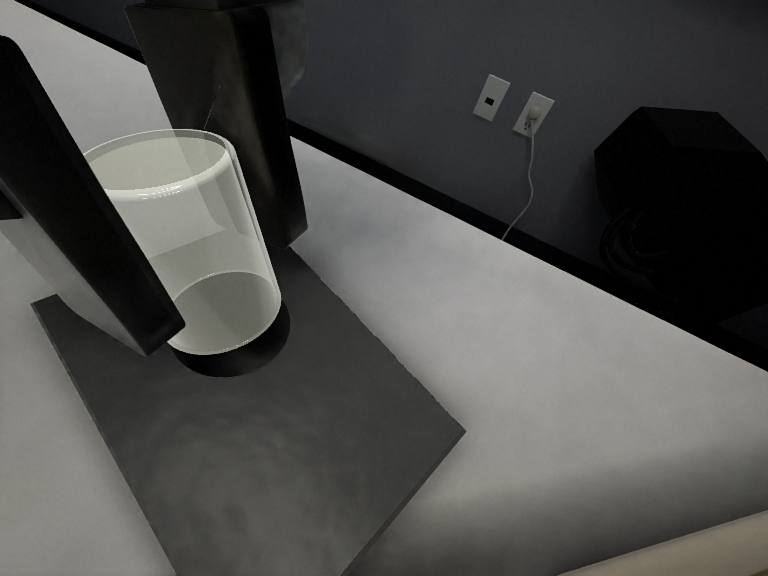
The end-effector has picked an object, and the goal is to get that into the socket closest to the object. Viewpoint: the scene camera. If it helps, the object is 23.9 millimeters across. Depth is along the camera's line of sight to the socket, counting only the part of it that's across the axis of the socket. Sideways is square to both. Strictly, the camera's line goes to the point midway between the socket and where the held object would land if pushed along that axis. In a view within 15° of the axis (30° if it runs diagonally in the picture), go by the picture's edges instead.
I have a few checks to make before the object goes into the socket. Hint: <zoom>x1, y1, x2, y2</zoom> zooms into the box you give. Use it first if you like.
<zoom>0, 80, 380, 460</zoom>
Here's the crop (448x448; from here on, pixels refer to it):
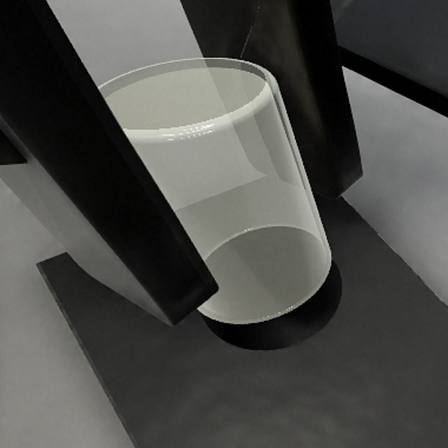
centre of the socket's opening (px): (274, 287)
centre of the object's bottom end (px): (263, 268)
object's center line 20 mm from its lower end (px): (221, 177)
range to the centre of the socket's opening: 8.4 cm
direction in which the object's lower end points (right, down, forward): [-0.03, 0.70, 0.71]
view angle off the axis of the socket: 31°
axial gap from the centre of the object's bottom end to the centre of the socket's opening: 4.8 mm
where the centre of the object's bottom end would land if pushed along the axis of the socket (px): (266, 282)
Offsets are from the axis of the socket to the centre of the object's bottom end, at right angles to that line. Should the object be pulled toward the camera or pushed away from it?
pulled
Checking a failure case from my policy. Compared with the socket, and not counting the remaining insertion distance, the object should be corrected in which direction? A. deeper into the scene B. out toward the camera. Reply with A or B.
B
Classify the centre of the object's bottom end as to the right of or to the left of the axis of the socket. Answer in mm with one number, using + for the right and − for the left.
-1.1
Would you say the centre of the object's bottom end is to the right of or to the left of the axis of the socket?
left
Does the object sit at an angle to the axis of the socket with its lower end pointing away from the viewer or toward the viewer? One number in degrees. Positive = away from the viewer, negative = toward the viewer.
-12
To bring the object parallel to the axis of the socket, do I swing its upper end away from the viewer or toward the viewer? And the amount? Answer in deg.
toward, 12°
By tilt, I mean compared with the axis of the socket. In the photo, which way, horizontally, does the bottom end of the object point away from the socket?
Right
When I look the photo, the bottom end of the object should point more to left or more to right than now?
left
